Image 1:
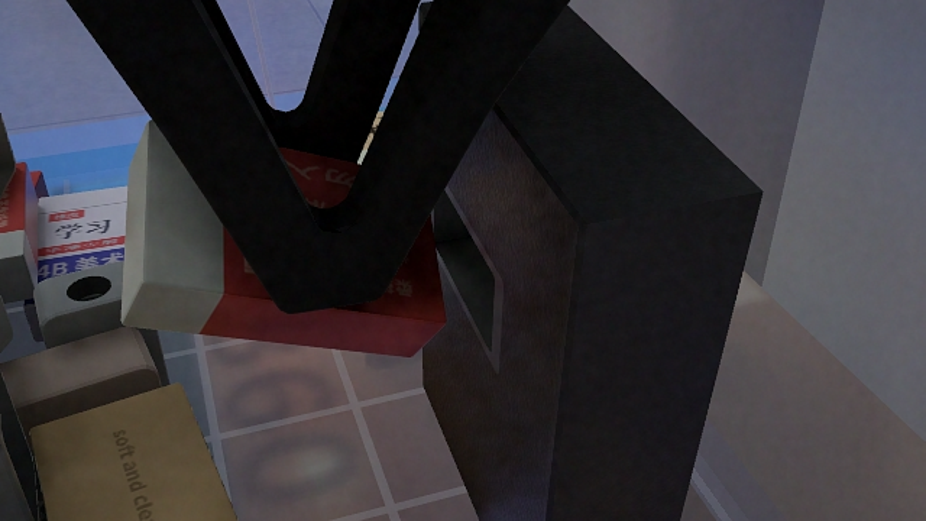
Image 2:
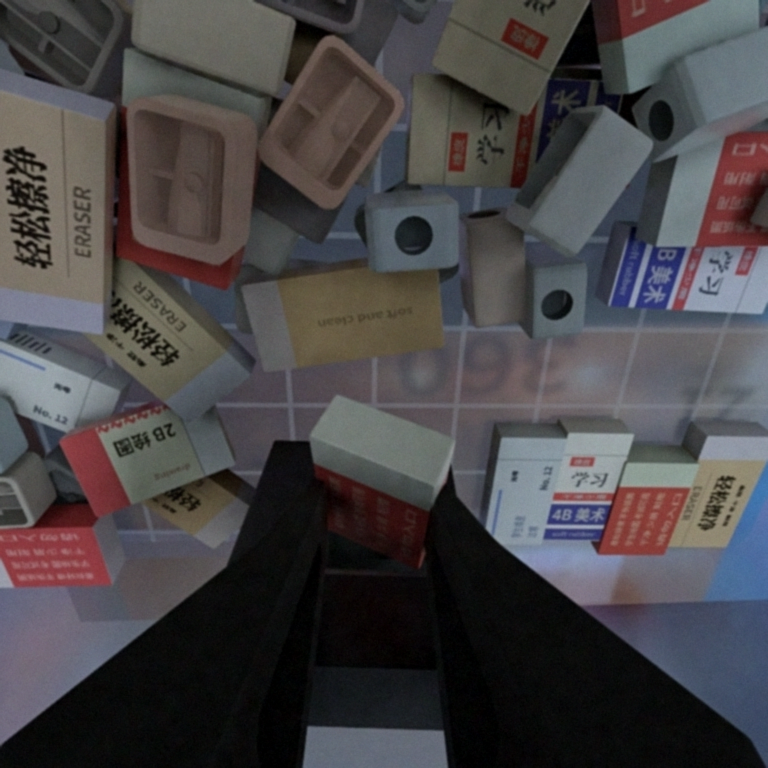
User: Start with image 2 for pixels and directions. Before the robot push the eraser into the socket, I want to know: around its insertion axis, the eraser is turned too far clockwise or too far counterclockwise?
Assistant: Too far clockwise
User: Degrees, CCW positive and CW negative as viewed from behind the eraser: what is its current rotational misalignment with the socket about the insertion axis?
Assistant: -22.9°
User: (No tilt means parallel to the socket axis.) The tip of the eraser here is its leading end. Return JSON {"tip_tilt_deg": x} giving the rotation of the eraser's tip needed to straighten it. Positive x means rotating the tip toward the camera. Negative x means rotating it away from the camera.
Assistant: {"tip_tilt_deg": 23.3}
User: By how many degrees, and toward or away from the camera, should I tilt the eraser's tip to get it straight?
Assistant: 23.3 degrees, toward the camera.
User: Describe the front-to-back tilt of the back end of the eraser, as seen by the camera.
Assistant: Leaning toward the camera
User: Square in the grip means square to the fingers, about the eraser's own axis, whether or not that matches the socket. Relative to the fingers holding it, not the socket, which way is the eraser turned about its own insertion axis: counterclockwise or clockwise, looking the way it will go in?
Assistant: Clockwise
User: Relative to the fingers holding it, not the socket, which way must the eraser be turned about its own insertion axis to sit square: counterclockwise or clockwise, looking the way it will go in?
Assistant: Counterclockwise
